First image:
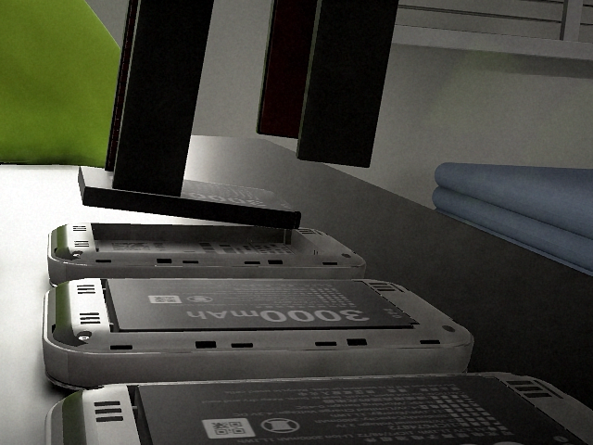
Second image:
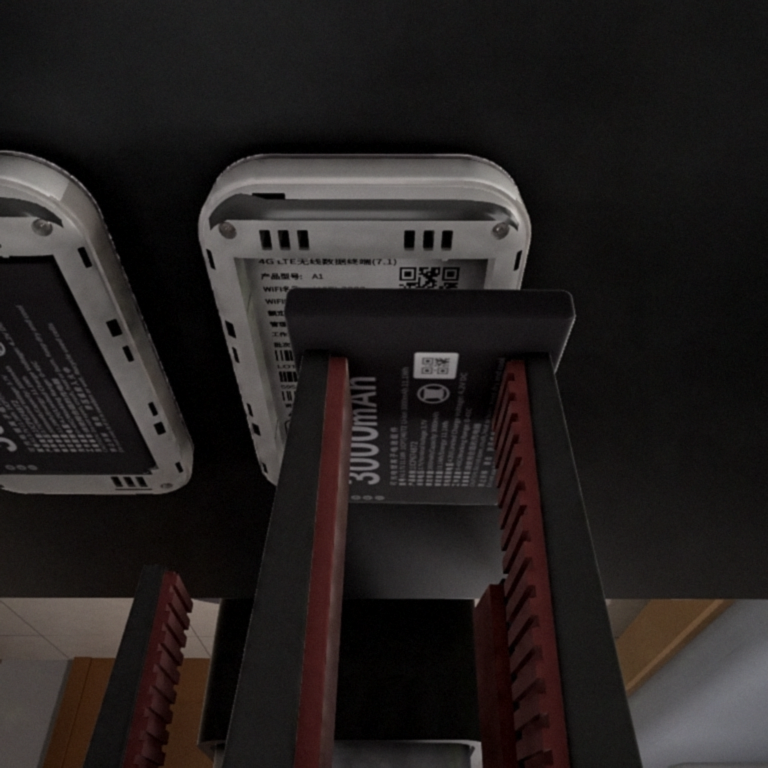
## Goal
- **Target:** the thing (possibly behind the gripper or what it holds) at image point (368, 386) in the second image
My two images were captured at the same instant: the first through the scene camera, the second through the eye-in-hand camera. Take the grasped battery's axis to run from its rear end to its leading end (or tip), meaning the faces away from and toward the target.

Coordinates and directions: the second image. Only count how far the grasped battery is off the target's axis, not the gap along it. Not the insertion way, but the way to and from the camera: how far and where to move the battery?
5.4 mm farther from the camera

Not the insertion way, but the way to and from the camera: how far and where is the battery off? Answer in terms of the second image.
5.4 mm too close to the camera

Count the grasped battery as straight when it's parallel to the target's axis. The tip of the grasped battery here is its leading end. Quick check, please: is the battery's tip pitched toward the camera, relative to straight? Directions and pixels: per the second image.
Yes

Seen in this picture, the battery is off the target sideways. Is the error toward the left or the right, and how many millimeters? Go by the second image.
Toward the right, 11.8 mm

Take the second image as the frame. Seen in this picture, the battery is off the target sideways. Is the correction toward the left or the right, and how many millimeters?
Toward the left, 11.8 mm
